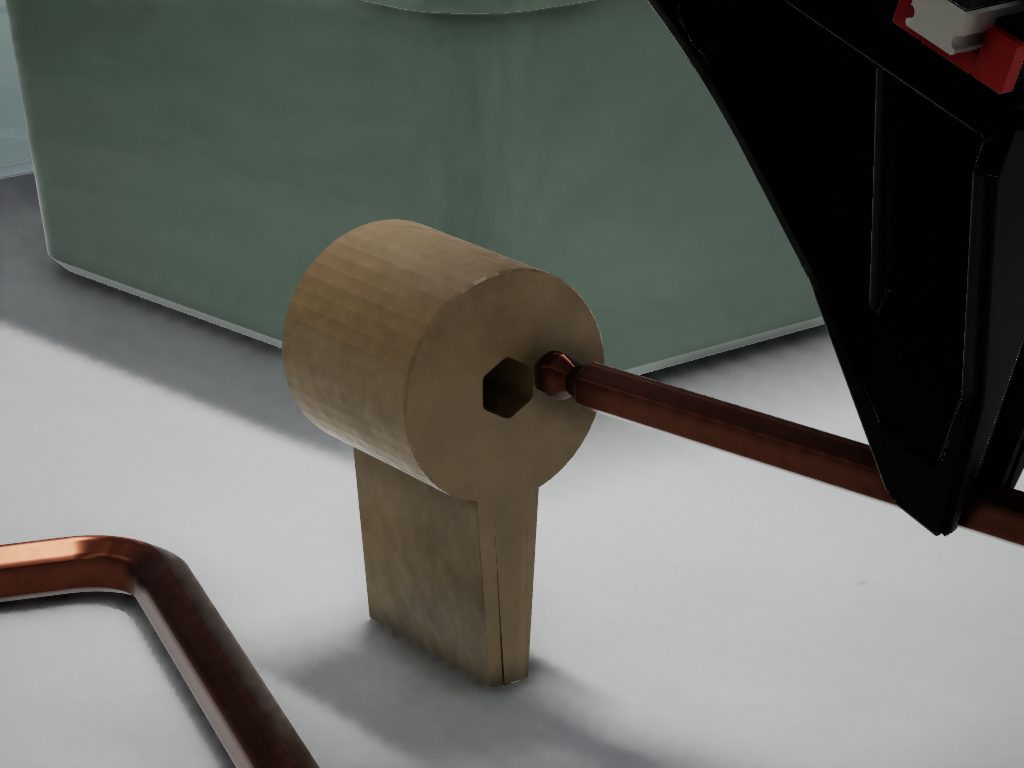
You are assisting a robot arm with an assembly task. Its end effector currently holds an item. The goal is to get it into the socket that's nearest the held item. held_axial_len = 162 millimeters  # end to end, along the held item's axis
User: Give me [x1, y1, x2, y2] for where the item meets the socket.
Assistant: [450, 220, 690, 460]
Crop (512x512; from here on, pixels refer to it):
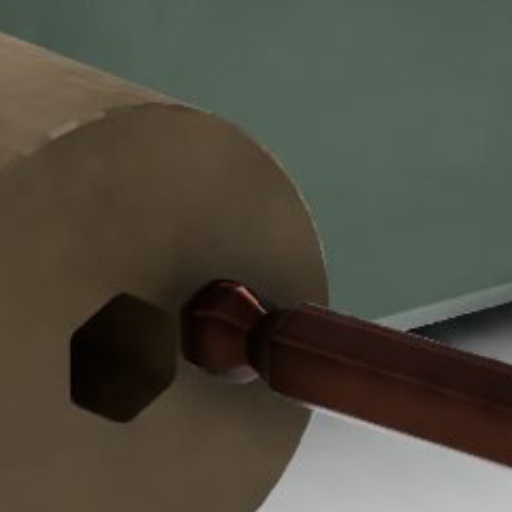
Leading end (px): (197, 320)
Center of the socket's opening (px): (123, 358)
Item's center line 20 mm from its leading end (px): (366, 373)
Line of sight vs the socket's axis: 38.1°
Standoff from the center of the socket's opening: 2.5 mm
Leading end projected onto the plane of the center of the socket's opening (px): (179, 313)
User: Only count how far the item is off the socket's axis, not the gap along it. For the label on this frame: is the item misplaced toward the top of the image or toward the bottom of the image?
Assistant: Top
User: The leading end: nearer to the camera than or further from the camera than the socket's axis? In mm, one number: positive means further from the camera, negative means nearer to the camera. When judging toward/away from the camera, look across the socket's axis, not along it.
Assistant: 3.5
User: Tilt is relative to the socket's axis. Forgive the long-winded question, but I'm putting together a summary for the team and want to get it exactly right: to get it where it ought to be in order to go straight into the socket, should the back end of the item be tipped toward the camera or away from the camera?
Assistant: Toward
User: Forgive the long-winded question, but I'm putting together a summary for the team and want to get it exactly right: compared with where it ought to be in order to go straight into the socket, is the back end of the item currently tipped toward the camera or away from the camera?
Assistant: Away
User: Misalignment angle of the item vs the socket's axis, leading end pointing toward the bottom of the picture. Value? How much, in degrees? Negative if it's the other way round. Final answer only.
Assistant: 4.1
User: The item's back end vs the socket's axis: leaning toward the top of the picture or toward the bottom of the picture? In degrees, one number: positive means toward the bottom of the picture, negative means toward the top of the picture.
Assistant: -4.1
